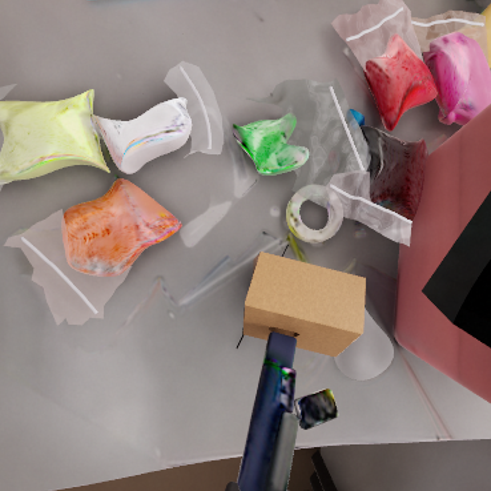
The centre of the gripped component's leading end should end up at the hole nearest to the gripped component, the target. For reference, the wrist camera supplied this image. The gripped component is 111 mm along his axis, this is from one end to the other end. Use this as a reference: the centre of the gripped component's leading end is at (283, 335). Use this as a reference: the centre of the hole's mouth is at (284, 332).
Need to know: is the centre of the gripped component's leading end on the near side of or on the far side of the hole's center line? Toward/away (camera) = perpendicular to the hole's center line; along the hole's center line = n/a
near side
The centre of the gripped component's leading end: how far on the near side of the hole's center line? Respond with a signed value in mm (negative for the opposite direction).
3.2
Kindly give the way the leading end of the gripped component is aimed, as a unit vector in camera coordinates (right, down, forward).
[0.19, -0.79, 0.58]
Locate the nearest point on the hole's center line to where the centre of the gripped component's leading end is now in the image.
(283, 337)
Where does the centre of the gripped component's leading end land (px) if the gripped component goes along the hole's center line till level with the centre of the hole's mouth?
(284, 329)
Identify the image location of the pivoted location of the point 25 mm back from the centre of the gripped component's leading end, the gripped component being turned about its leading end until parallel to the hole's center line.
(272, 387)
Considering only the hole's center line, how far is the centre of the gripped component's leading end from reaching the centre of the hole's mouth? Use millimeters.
3.0 mm
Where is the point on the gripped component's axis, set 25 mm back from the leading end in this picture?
(272, 387)
